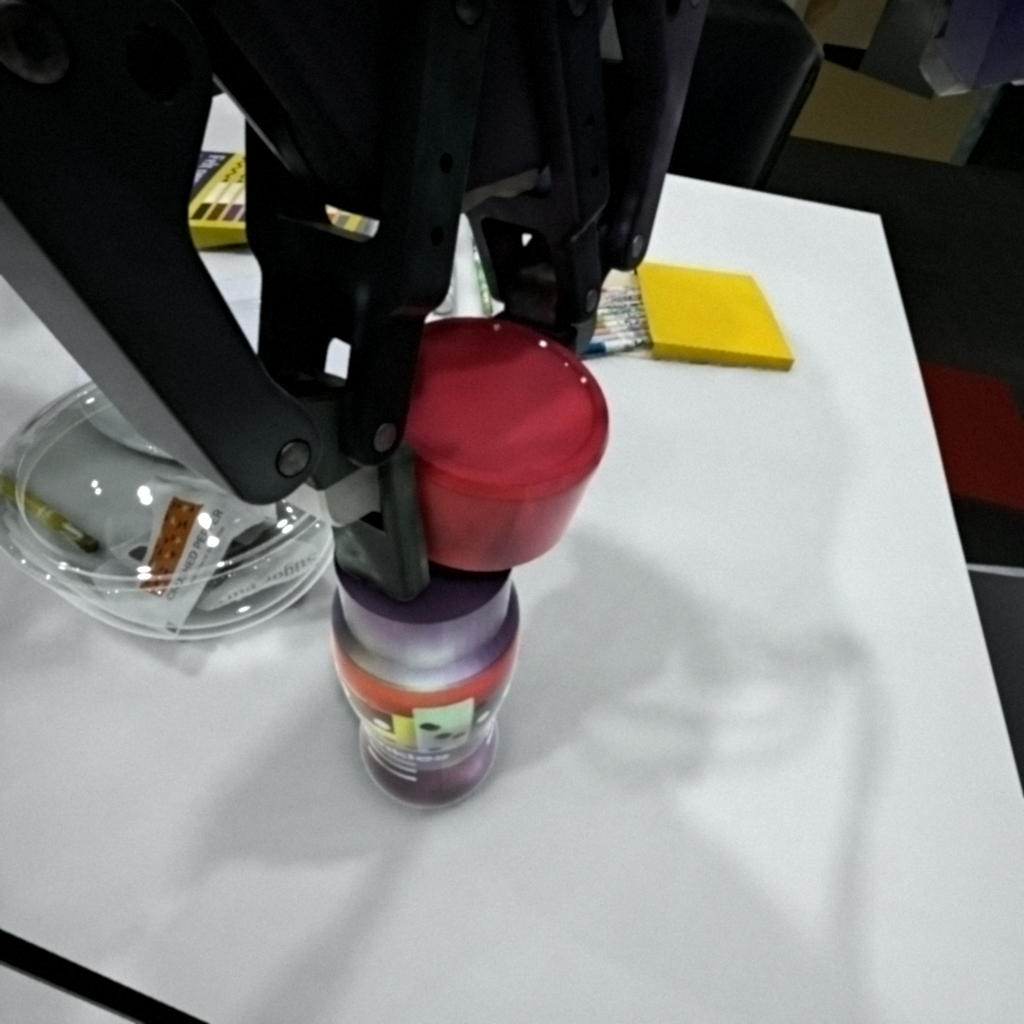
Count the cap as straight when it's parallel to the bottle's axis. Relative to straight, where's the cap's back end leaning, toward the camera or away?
It's leaning toward the camera.
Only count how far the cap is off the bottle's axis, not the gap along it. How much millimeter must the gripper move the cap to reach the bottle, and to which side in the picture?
11.1 mm to the left
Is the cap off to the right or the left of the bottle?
It's off to the right.
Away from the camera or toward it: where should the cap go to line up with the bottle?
Toward it
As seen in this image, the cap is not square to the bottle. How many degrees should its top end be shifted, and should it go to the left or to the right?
7 degrees, to the left
